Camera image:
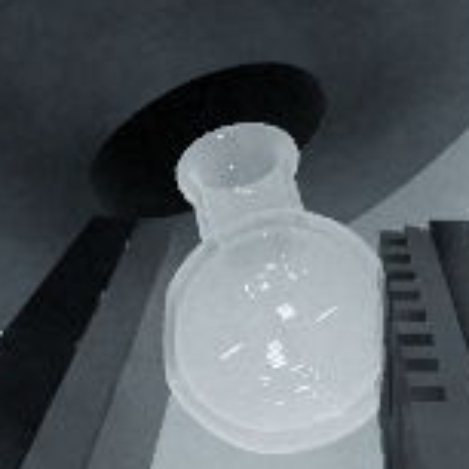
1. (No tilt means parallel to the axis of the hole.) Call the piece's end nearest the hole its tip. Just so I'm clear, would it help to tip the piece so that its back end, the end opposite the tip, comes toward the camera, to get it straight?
No
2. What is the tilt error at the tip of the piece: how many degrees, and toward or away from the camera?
7° away from the camera
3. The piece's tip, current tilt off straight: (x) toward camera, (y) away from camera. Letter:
y
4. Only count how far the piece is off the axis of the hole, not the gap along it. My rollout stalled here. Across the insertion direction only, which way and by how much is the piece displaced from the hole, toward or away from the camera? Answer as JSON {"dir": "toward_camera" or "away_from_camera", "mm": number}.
{"dir": "away_from_camera", "mm": 1.8}
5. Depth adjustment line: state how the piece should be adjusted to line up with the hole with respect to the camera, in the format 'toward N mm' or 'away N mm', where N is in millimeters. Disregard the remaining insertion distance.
toward 1.8 mm
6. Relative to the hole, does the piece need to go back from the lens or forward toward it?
Forward toward the lens, 1.8 mm.
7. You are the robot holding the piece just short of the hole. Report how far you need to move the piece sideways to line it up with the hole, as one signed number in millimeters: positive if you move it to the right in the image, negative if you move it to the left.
-1.4 mm
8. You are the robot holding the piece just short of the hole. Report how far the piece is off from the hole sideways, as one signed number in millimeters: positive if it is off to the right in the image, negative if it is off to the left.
+1.4 mm
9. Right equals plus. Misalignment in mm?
1.4 mm
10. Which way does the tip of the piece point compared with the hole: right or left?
Right
